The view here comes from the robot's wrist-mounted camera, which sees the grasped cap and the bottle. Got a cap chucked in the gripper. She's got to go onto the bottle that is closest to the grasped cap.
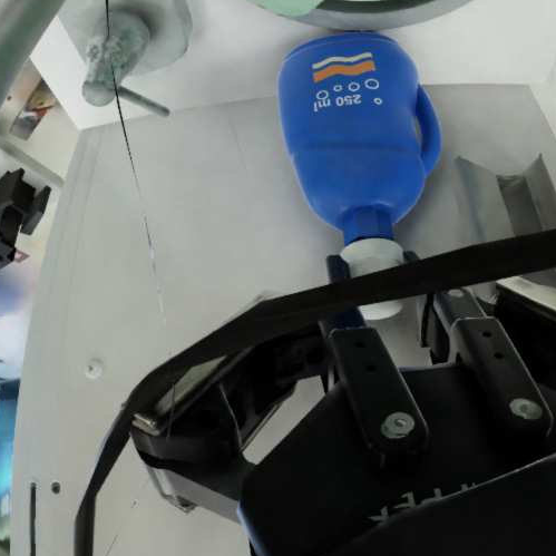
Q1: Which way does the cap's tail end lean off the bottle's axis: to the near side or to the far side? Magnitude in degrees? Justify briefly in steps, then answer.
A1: If it were straight, the cap would be seen about 63° from end-on
It's seen about 60° from end-on
Its tail end leans 63 - 60 = 3° to the near side, so its leading end points to the far side
Answer: Near side, 3°
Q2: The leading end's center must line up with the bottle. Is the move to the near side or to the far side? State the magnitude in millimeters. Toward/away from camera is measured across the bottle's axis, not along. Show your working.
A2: Leading end at [371, 254], bottle at [369, 246]
Gap along the axis ≈ 1.5 mm
Pushed straight on, it lands at [370, 251]
Its miss has a component of 4.8 px to the far side
Scale that way ≈ 1.19 px/mm
Offset = 4.8 / 1.19 = 4.0 mm
Answer: Near side, 4.0 mm
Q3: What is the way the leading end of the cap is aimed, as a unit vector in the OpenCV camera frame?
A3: [-0.03, -0.86, 0.51]
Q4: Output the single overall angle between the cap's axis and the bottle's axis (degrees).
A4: 4°
